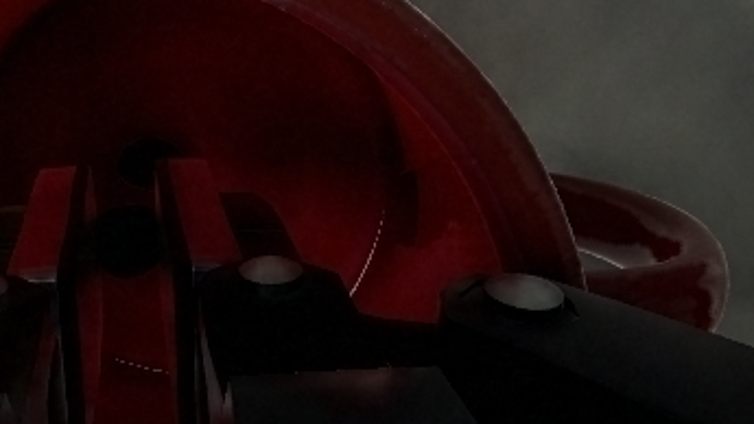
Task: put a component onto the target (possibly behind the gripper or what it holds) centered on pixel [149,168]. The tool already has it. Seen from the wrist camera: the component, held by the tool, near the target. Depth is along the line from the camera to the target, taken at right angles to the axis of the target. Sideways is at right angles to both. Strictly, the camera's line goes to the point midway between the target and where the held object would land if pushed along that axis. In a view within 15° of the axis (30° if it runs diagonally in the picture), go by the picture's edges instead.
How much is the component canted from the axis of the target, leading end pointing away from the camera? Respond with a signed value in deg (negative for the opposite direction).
11.0
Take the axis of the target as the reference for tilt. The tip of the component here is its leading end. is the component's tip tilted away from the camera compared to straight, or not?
yes
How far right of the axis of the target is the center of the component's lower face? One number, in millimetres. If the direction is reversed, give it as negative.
2.2
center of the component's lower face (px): [130, 236]
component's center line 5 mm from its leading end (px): [127, 243]
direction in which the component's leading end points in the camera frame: [0.05, -0.18, 0.98]
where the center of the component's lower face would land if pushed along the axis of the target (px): [163, 169]
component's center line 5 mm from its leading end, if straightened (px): [123, 249]
